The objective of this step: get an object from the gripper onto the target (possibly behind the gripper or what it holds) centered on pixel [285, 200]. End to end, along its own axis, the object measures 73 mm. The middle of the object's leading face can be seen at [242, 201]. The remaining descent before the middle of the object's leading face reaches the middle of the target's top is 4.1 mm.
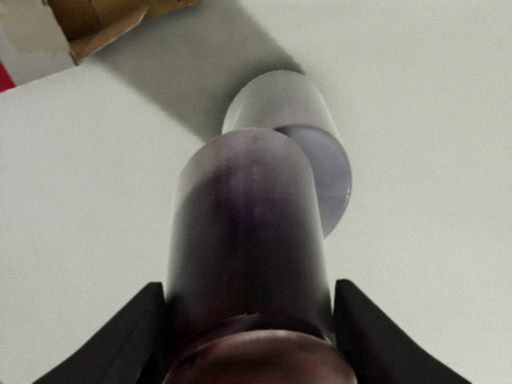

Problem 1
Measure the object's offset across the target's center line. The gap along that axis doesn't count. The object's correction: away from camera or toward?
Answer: Away from the camera.
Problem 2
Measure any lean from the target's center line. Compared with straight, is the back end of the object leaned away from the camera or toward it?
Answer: Away from the camera
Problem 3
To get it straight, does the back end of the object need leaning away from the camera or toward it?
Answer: Toward the camera
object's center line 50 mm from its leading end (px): [247, 345]
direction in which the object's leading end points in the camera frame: [-0.04, -0.60, 0.80]
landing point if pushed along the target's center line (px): [242, 193]
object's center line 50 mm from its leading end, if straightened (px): [248, 332]
